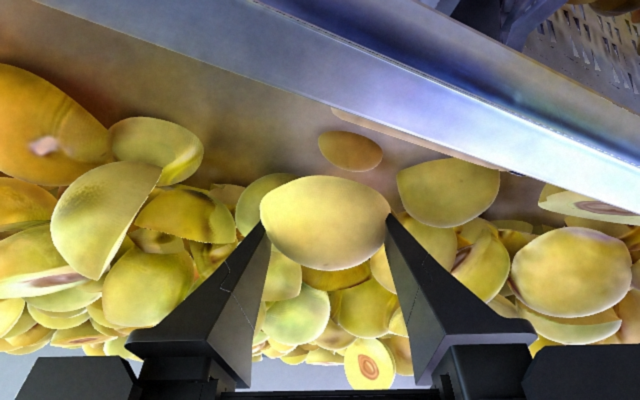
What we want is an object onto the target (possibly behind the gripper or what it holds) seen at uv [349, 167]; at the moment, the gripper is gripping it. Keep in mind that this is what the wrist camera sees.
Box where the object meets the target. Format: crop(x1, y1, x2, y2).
crop(230, 130, 410, 310)
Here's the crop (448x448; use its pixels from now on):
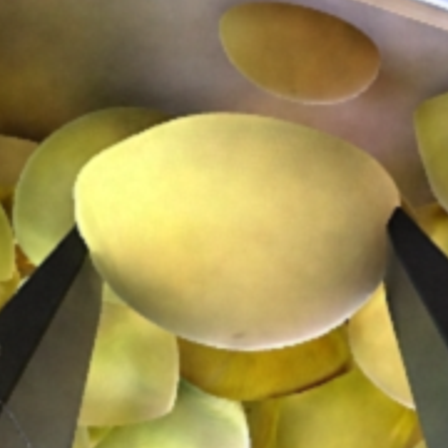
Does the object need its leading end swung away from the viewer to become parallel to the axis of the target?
No
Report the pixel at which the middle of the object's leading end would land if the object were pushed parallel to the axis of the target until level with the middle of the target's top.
(251, 83)
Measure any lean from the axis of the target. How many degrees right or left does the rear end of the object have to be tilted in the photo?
8° left.
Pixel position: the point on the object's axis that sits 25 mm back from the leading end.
(246, 317)
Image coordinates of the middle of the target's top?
(296, 92)
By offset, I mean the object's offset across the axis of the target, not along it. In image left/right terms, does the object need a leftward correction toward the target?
No
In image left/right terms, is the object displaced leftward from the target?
Yes
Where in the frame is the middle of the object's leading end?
(240, 208)
